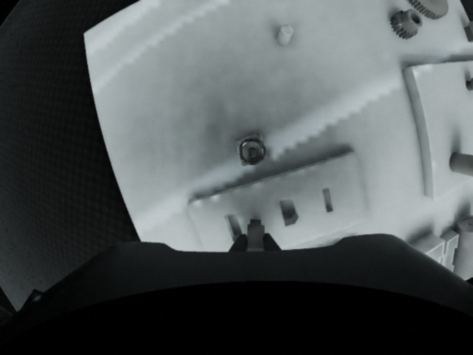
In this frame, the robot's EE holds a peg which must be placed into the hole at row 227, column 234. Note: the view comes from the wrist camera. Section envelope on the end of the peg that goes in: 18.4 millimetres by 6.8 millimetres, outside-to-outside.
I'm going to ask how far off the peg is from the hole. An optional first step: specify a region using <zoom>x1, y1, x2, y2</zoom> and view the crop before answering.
<zoom>210, 190, 310, 290</zoom>
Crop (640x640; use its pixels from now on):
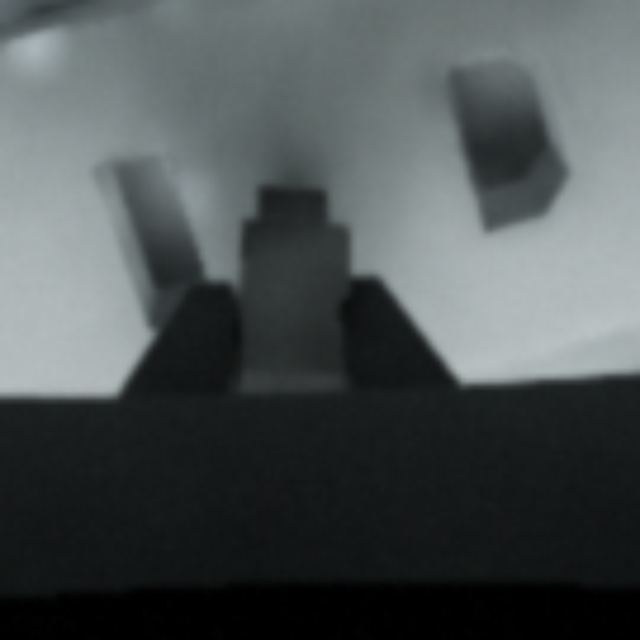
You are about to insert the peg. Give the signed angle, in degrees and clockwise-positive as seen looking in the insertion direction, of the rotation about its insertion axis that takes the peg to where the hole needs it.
-21°
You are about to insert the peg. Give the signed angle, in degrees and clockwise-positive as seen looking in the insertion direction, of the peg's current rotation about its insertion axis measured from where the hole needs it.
+21°
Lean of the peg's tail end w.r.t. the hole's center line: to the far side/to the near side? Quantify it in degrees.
7 deg to the far side
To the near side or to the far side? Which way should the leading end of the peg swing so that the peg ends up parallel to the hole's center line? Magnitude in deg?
7 deg to the far side
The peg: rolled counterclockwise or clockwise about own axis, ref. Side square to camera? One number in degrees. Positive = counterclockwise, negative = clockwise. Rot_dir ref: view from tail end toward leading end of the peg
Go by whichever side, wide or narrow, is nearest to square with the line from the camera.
-7
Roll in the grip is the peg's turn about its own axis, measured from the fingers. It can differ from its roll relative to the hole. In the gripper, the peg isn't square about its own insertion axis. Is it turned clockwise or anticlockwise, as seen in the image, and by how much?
clockwise, 6°
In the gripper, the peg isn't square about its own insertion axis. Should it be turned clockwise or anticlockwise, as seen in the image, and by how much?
anticlockwise, 6°
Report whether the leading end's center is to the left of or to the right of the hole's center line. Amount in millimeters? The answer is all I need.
13 mm right
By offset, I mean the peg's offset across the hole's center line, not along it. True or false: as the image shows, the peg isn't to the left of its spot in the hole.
True
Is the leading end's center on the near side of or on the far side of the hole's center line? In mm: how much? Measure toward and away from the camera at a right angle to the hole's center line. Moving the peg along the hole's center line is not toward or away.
2 mm to the far side
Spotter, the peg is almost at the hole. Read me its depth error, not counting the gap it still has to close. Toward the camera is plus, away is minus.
-2 mm
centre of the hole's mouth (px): (155, 240)
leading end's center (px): (284, 267)
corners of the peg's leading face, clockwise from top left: (257, 185), (326, 189), (308, 343), (244, 339)
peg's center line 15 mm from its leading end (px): (287, 349)
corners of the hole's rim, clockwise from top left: (90, 164), (162, 144), (219, 313), (149, 331)
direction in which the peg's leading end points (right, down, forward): [0.05, -0.30, 0.95]
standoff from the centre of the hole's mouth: 2 mm
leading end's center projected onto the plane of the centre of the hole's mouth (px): (283, 261)
